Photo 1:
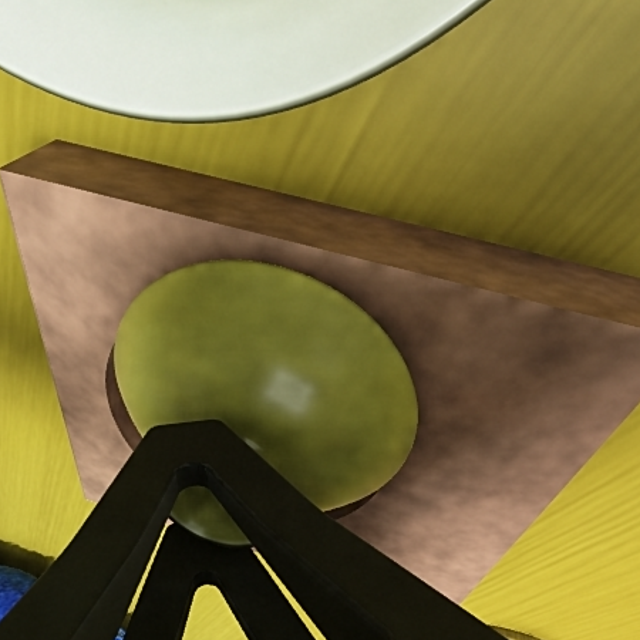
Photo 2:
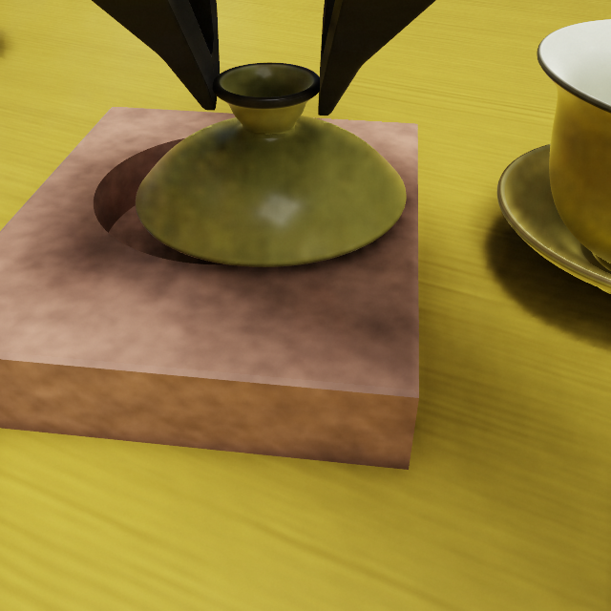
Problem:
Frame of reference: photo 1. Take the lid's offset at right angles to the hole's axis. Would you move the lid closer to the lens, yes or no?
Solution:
No

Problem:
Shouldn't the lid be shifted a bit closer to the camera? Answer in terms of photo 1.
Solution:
No

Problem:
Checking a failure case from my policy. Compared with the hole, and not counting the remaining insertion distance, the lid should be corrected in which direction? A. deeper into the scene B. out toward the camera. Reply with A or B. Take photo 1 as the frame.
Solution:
A

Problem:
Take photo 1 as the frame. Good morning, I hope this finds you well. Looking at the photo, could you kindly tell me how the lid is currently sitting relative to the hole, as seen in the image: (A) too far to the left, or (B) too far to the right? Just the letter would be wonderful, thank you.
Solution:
B

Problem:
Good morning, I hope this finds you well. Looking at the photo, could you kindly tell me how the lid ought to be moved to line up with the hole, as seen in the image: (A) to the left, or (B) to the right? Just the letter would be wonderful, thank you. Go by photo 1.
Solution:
A
